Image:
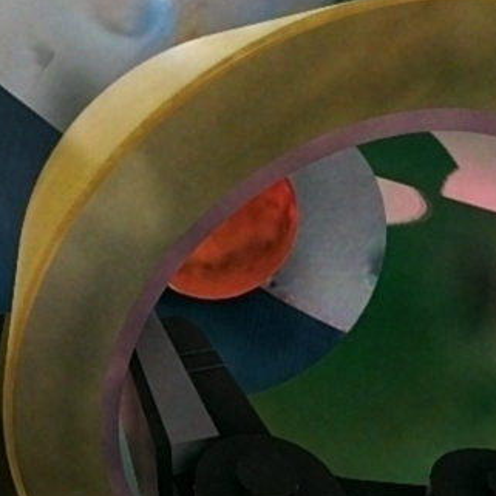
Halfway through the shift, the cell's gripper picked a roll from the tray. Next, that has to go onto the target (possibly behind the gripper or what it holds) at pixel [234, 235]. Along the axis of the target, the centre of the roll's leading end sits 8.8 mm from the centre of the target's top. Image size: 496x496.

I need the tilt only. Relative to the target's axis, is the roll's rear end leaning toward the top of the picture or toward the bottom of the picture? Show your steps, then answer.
Leading end at (241, 269)
30 mm back along its center line: (310, 334)
If it were straight, that would be at (291, 321)
The difference has a component of 14.7 px toward the bottom of the picture
At about 5.28 px/mm, that's 14.7 / 5.28 = 2.8 mm
Its rear end leans asin(2.8 / 30) = 5° that way, so its leading end points toward the top of the picture
=> Down
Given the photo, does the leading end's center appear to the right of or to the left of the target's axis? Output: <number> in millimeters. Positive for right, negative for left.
-0.4
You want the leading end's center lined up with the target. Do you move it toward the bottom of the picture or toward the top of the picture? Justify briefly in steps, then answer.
Leading end at (241, 269), target at (234, 235)
Gap along the axis ≈ 8.8 mm
Pushed straight on, it lands at (230, 258)
Its miss has a component of 23.3 px toward the bottom of the picture
Scale that way ≈ 3.81 px/mm
Offset = 23.3 / 3.81 = 6.1 mm
=> Up
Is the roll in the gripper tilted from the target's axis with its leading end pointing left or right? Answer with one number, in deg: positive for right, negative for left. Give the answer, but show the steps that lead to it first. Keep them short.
Leading end at (241, 269)
30 mm back along its center line: (310, 334)
If it were straight, that would be at (291, 321)
The difference has a component of 20.7 px right
At about 5.64 px/mm, that's 20.7 / 5.64 = 3.7 mm
Its rear end leans asin(3.7 / 30) = 7° that way, so its leading end points left
=> -7
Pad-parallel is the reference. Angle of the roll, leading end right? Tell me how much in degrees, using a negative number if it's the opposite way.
0
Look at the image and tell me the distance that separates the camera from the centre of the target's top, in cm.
12.1 cm
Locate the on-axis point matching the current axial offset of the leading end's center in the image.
(244, 244)
